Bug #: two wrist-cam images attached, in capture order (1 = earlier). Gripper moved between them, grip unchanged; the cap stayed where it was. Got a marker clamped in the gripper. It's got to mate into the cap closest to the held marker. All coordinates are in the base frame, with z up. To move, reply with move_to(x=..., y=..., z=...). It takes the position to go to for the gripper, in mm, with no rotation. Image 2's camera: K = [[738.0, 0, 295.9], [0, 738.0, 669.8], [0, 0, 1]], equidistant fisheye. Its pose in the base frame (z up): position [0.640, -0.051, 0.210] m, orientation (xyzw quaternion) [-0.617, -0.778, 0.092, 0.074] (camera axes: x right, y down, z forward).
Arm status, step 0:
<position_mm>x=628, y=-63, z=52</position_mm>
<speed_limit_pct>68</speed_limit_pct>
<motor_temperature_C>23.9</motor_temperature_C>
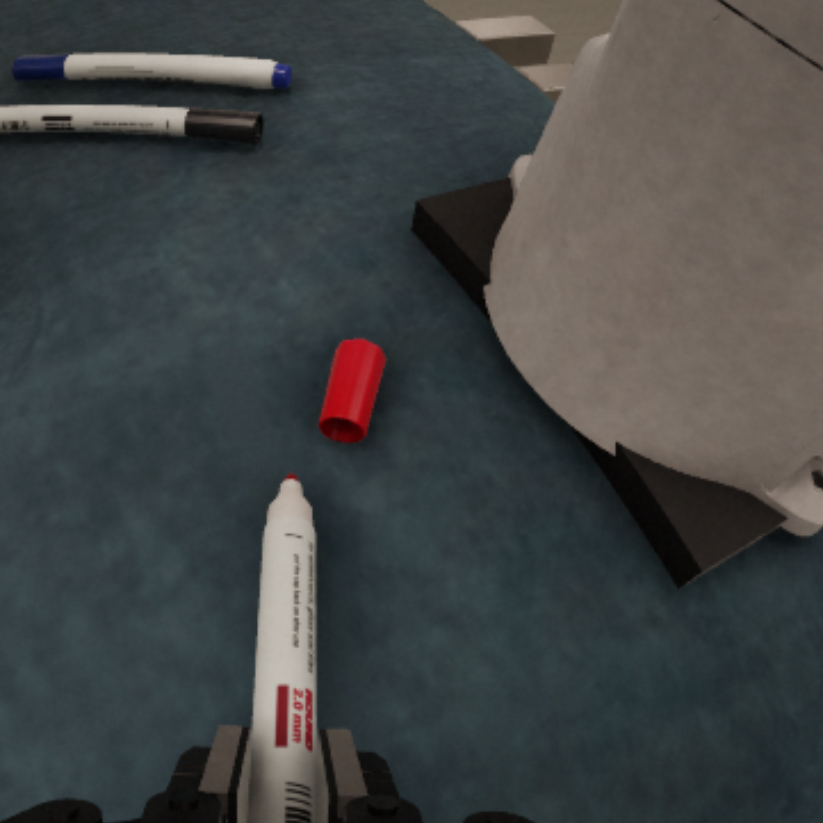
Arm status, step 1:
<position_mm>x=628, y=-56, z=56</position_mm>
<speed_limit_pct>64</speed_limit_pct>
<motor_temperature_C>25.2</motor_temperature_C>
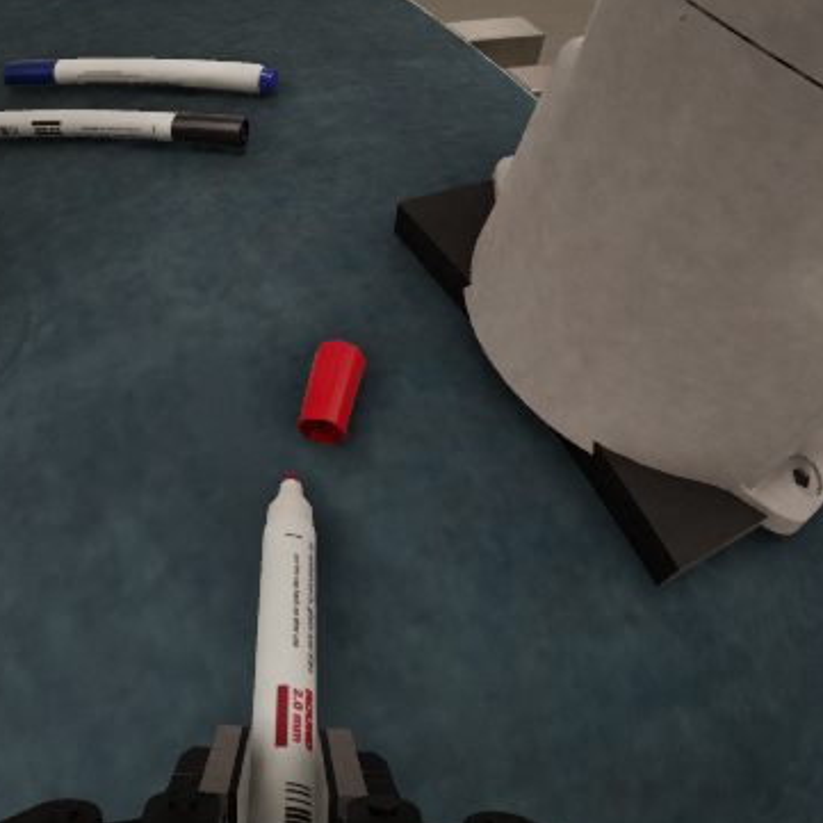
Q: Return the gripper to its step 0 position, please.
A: move_to(x=628, y=-63, z=52)
